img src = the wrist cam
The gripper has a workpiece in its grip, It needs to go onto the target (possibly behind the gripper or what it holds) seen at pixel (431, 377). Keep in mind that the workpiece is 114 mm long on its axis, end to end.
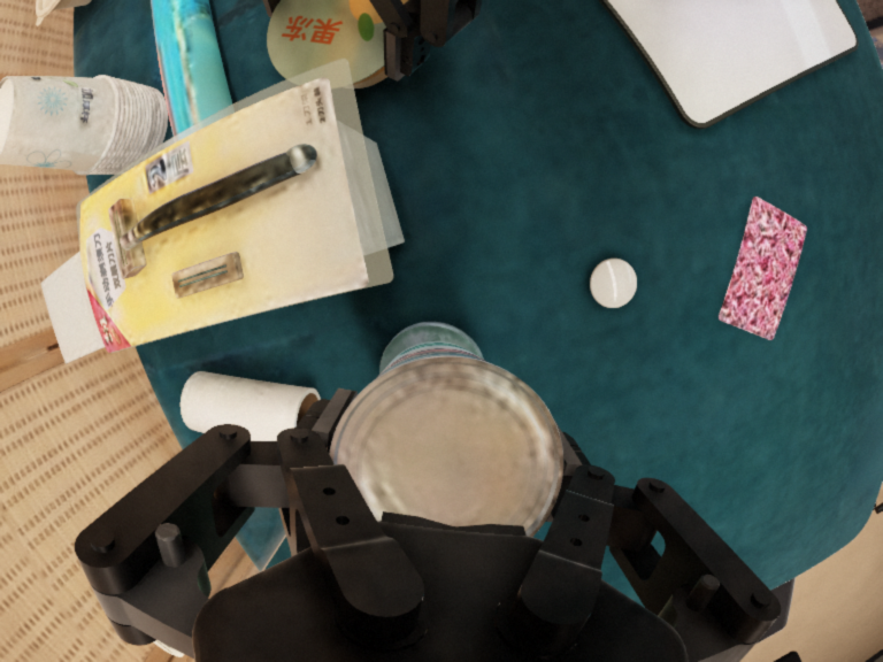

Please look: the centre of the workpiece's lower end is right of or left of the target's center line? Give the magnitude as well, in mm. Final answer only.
7.0 mm right

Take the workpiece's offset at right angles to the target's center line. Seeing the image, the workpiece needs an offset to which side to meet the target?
The left

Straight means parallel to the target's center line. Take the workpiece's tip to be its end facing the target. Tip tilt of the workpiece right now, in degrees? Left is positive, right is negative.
+4.3°

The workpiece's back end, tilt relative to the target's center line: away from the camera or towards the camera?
Towards
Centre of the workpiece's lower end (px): (436, 400)
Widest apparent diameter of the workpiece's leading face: 117 px
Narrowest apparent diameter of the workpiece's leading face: 114 px
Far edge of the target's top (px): (416, 421)
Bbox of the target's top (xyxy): [378, 325, 485, 424]
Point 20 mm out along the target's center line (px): (426, 390)
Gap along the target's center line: 29.5 mm
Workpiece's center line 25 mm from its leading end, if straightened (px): (429, 422)
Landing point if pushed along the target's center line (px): (442, 379)
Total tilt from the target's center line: 18.5 degrees
